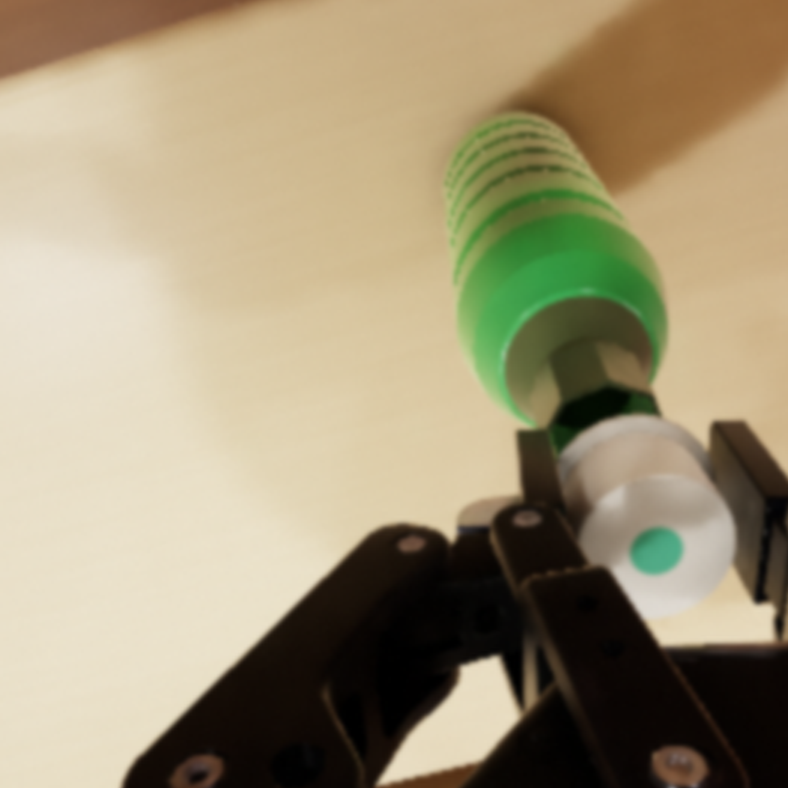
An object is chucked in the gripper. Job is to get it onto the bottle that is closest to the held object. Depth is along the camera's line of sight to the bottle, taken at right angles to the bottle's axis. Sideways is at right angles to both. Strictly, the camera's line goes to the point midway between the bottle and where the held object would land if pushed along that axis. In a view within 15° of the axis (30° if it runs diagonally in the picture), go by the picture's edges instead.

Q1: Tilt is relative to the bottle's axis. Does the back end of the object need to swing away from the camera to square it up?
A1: Yes
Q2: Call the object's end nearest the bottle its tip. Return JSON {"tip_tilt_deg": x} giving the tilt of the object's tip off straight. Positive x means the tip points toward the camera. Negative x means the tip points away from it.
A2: {"tip_tilt_deg": -11}
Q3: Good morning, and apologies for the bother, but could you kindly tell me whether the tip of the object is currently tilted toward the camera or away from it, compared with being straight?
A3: Away
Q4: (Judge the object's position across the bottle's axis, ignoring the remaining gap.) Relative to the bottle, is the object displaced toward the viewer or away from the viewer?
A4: Away from the viewer
